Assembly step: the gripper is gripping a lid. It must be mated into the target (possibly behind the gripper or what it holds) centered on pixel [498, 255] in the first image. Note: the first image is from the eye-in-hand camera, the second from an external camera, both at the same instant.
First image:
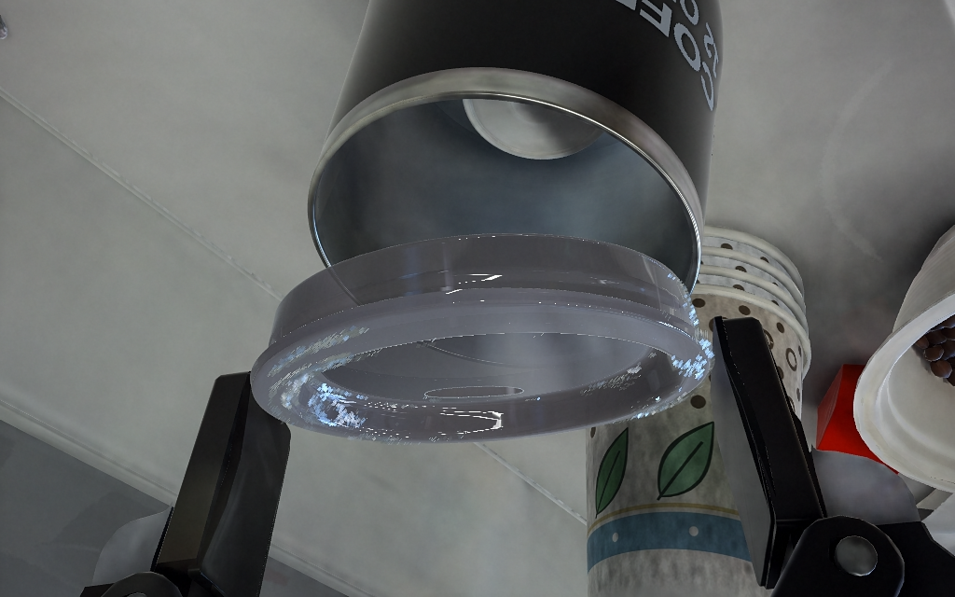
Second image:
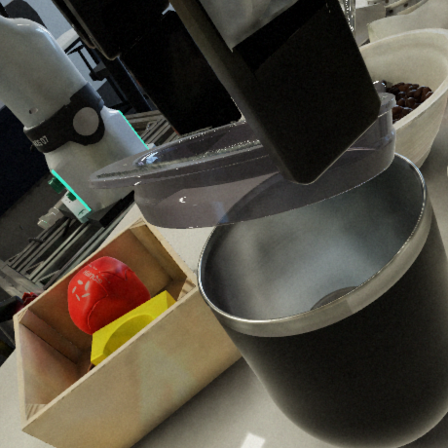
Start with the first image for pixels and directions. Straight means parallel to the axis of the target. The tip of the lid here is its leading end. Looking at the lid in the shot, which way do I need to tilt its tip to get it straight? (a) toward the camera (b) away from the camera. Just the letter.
b
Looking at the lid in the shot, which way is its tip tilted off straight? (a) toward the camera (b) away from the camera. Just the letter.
a
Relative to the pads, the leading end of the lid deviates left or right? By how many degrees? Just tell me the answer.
0 degrees
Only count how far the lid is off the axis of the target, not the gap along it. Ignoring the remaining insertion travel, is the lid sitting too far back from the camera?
No.
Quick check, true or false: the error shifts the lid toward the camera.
True
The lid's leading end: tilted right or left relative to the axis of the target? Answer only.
Left
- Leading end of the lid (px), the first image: [481, 319]
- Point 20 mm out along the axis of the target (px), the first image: [481, 334]
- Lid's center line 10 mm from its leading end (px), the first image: [485, 372]
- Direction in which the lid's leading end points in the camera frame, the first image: [-0.06, -0.93, 0.36]
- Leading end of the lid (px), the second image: [262, 184]
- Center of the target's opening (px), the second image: [298, 226]
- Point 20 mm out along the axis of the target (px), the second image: [273, 174]
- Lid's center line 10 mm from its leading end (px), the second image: [255, 147]
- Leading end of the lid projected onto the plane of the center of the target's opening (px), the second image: [288, 233]
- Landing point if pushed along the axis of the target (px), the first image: [498, 242]
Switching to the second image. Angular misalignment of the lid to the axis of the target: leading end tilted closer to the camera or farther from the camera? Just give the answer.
Closer
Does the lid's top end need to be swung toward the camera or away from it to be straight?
The top end needs to be swung toward the camera.
